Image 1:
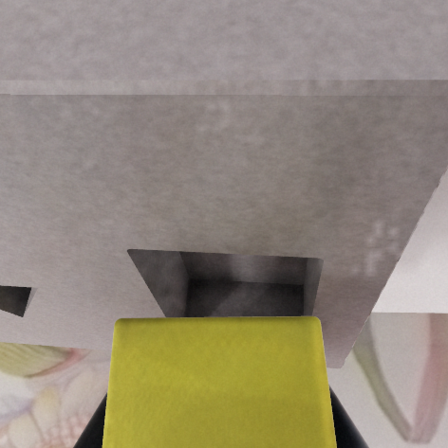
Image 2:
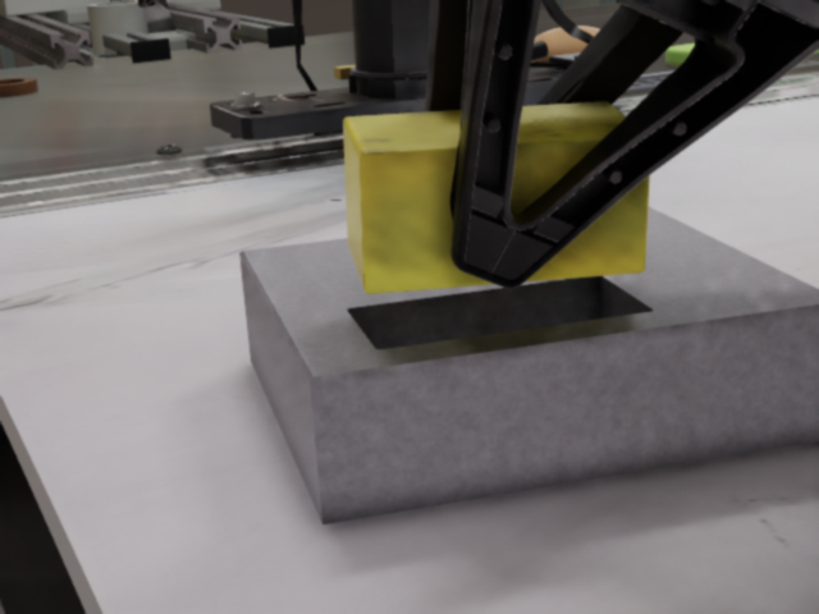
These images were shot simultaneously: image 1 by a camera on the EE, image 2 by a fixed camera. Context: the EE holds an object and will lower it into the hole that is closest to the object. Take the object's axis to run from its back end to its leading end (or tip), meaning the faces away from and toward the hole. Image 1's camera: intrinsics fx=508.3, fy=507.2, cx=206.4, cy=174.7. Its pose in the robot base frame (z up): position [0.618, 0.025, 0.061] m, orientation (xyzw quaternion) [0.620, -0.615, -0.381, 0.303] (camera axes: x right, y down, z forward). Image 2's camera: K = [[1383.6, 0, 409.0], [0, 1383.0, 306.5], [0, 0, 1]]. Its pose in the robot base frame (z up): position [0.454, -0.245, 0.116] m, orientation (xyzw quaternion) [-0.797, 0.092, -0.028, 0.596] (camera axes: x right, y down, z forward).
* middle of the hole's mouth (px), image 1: [234, 312]
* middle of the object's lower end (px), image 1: [217, 364]
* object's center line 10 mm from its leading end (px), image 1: [218, 422]
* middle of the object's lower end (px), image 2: [491, 259]
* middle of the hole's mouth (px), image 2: [496, 309]
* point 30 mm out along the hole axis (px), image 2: [489, 169]
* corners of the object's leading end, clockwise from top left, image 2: [347, 246], [604, 227], [646, 274], [364, 296]
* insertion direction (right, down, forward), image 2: [0.07, 0.96, 0.29]
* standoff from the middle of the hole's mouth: 10 mm
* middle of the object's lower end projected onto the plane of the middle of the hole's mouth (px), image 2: [494, 306]
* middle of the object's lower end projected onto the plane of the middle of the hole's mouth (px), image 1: [222, 310]

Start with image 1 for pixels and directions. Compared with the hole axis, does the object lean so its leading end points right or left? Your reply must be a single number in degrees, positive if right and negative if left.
-6

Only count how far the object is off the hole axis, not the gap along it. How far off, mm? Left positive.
2 mm

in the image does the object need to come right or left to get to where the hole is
right

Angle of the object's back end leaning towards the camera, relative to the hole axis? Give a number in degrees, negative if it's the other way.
2

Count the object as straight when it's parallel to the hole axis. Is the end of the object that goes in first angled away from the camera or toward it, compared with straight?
away

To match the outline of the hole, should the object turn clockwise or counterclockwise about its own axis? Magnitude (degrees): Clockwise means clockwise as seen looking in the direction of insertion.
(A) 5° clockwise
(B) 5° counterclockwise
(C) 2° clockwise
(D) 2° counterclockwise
B
